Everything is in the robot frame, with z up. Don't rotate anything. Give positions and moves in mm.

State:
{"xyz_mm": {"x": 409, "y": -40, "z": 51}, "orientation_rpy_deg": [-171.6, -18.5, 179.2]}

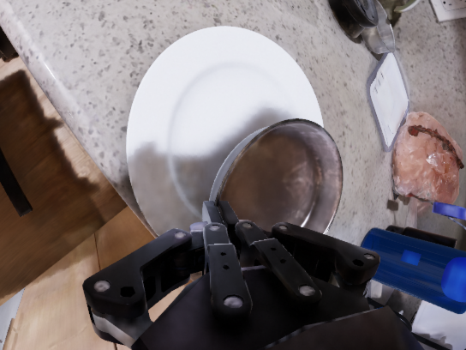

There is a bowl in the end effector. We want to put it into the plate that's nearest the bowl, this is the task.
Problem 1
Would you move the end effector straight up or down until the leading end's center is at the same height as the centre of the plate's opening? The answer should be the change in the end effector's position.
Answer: {"x": 0, "y": 0, "z": -20}
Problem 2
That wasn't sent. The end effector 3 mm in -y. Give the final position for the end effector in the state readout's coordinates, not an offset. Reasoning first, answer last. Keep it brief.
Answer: Now at {"x": 409, "y": -40, "z": 51}
Move by {"x": 0, "y": -3, "z": 0}
x: 409 + 0 = 409
y: -40 - 3 = -43
z: 51 + 0 = 51
So: {"x": 409, "y": -43, "z": 51}
